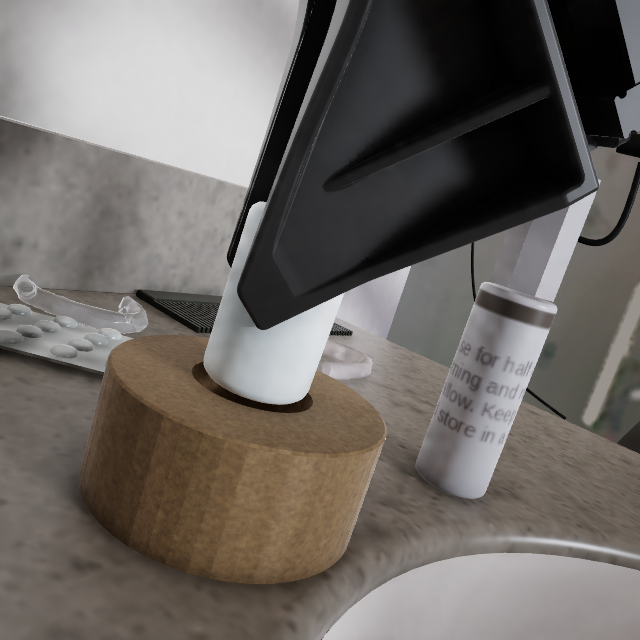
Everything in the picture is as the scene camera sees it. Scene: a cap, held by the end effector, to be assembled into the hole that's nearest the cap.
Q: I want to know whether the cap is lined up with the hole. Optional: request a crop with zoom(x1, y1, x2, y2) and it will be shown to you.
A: zoom(160, 280, 370, 490)
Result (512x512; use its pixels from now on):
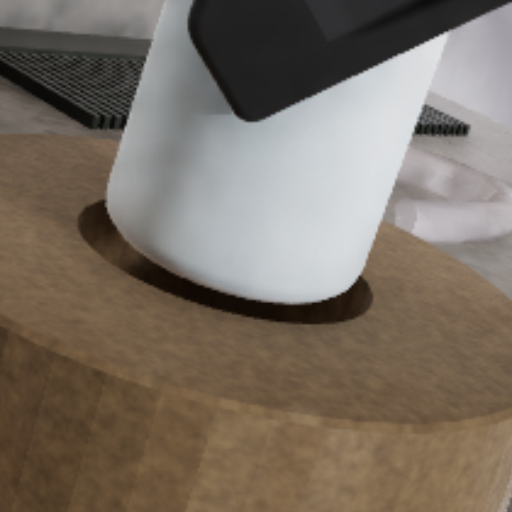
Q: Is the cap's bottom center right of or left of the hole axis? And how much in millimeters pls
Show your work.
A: Bottom at (230, 245), hole at (227, 256)
Gap along the axis ≈ 1.6 mm
Pushed straight in, it lands at (226, 257)
Its miss has a component of 0.9 px left
Scale that way ≈ 8.87 px/mm
Offset = 0.9 / 8.87 = 0.1 mm
=> 0.1 mm left
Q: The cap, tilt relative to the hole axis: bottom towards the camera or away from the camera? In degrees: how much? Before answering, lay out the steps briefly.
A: If it were straight, the cap would be seen about 72° from end-on
It's seen about 68° from end-on
Its upper end leans 72 - 68 = 4° towards the camera, so its bottom points away from the camera
=> 4° away
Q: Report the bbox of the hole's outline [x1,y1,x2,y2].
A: [78, 196, 373, 323]
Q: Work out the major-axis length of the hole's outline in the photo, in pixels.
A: 306
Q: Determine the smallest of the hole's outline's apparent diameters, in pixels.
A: 99
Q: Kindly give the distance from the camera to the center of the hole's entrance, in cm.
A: 17.1 cm
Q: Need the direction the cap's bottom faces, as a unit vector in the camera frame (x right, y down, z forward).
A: [-0.33, 0.91, 0.25]
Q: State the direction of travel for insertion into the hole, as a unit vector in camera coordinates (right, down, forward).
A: [-0.30, 0.94, 0.19]
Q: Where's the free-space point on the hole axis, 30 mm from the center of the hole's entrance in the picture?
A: (303, 5)
